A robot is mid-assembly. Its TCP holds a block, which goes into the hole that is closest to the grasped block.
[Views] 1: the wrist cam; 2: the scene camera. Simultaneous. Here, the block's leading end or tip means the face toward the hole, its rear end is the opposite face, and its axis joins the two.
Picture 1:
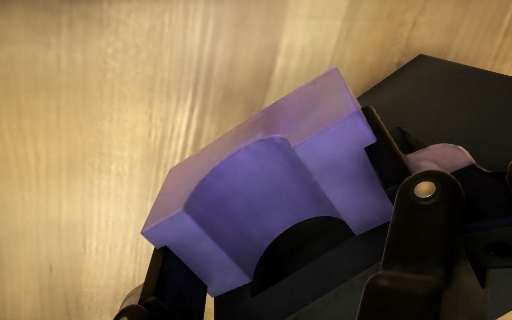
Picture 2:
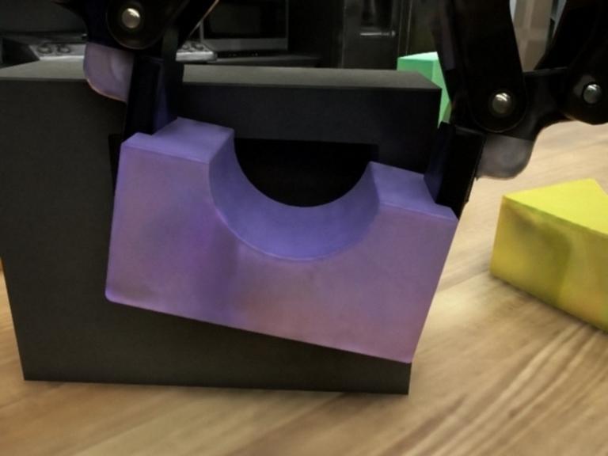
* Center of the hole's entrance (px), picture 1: x=331, y=204
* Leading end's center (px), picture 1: x=300, y=219
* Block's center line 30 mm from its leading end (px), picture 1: x=254, y=160
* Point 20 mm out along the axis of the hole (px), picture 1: x=302, y=165
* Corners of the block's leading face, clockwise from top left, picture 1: x=224, y=226, x=383, y=143, x=420, y=209, x=211, y=301
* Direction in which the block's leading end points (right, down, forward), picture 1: [0.57, 0.72, 0.40]
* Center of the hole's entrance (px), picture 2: x=243, y=205
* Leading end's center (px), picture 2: x=284, y=208
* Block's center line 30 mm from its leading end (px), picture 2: x=274, y=249
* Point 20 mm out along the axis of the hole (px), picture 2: x=233, y=230
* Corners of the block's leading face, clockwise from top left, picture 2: x=164, y=112, x=430, y=172, x=392, y=295, x=147, y=242
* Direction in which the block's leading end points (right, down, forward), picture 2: [0.04, -0.35, 0.93]
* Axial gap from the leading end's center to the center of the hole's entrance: 2.0 mm
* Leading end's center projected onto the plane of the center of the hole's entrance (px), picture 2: x=284, y=206
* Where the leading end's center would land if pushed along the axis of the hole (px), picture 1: x=303, y=223
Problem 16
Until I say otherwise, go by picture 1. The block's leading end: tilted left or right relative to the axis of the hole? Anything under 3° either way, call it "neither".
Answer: neither
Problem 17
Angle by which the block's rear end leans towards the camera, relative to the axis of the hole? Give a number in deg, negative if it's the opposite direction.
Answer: 1.0
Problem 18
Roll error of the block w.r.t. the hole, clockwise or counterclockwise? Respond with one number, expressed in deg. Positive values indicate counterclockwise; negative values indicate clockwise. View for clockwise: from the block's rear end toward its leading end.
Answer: -11.0
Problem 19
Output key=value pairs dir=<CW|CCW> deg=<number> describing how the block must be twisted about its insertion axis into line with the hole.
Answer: dir=CCW deg=11.0
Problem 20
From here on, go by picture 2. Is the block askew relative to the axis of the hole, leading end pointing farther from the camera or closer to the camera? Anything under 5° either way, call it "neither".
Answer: neither
